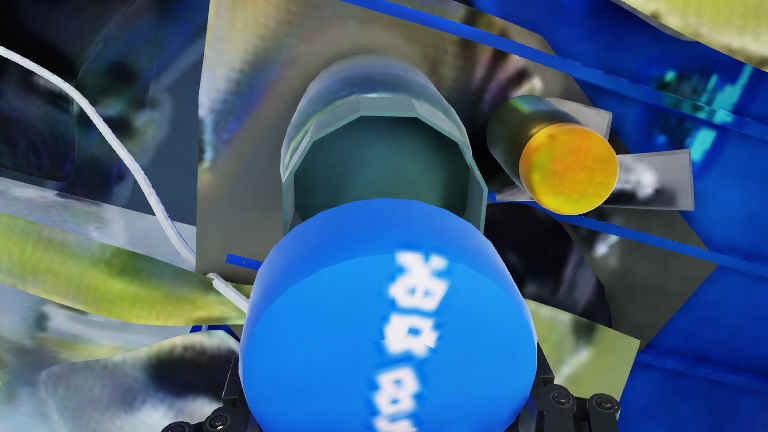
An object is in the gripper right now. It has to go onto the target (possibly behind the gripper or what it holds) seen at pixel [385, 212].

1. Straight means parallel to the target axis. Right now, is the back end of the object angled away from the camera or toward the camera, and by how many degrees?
Away from the camera, 6 degrees
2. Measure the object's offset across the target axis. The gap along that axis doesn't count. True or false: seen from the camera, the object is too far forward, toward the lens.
False
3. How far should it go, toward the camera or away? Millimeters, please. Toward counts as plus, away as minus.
+18 mm
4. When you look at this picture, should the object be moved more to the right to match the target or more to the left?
right
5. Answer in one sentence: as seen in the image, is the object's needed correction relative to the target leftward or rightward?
Its needed correction is rightward.
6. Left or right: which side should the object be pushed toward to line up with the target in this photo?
right
